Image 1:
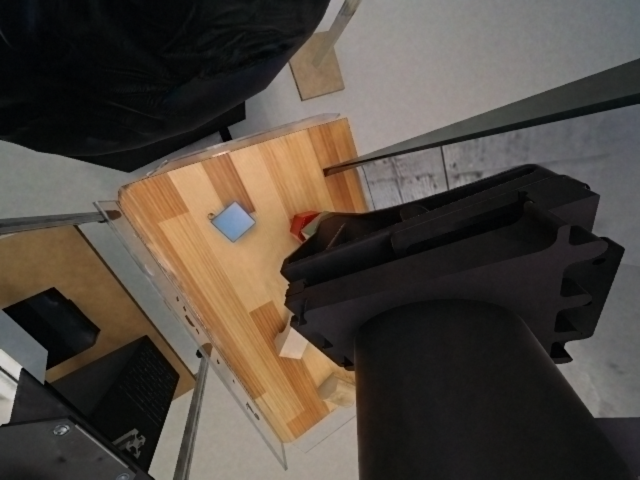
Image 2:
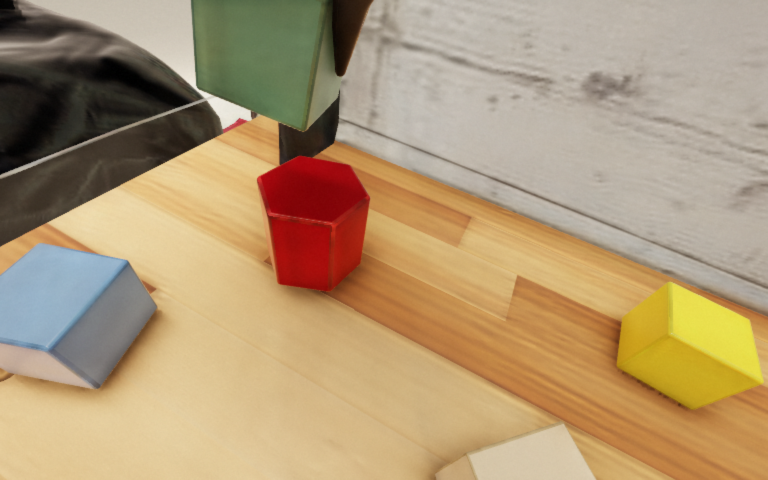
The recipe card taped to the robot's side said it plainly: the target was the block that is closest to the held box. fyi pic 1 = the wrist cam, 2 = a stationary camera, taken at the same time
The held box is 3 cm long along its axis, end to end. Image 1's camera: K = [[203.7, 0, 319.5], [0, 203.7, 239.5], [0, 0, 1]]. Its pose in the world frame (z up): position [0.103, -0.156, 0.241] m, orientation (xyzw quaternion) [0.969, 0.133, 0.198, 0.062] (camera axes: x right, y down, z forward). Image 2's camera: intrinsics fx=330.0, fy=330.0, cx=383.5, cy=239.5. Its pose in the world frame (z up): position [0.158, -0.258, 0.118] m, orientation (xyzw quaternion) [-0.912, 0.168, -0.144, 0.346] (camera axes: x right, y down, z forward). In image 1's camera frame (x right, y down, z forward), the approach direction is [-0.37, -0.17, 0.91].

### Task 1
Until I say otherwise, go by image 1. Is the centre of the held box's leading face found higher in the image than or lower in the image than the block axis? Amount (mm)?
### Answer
0 mm
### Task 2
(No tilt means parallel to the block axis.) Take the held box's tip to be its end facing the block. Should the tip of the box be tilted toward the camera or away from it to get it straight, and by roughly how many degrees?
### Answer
Away from the camera, 10°
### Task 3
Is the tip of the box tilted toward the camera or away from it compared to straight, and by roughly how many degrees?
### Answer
Toward the camera, 10°
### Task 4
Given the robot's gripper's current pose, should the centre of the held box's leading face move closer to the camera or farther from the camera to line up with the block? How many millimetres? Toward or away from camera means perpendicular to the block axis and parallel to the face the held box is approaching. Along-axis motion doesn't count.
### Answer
11 mm farther
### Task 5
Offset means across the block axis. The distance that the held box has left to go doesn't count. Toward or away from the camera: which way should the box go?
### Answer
Away from the camera
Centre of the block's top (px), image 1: [317, 231]
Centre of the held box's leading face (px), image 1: [320, 232]
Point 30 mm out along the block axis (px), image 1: [328, 236]
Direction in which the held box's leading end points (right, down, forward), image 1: [-0.51, -0.24, 0.83]
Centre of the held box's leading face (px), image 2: [275, 95]
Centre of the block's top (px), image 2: [313, 186]
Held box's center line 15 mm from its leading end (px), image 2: [280, 37]
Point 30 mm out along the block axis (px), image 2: [313, 107]
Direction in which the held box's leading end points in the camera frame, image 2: [-0.31, 0.68, 0.66]
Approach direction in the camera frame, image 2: [-0.15, 0.68, 0.72]
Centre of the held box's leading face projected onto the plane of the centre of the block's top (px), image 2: [283, 188]
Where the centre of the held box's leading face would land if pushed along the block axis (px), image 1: [308, 228]
